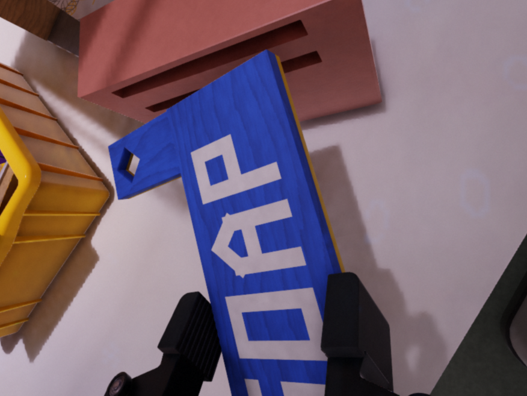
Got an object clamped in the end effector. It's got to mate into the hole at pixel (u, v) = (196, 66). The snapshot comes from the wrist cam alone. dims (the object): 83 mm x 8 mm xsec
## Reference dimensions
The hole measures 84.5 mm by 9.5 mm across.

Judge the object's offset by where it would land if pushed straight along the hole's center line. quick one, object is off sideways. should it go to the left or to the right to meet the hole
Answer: to the right
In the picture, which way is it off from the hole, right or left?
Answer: left
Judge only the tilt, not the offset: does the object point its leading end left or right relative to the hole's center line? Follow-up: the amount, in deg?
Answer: 10° left
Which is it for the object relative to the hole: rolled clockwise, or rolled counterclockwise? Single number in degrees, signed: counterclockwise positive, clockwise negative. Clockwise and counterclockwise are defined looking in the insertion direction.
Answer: +9
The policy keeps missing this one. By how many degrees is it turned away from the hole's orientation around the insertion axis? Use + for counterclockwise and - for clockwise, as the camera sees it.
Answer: 9°
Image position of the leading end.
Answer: [178, 108]
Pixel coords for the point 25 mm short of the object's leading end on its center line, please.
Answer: [193, 173]
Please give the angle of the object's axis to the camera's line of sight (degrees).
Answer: 68
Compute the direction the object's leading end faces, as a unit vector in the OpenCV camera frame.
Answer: [-0.25, -0.95, 0.18]
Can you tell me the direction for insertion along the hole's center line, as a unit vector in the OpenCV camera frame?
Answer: [-0.07, -0.97, 0.22]
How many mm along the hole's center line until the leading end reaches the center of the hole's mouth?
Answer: 16.9 mm
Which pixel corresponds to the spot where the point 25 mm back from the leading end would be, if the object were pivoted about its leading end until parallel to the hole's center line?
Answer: [180, 174]
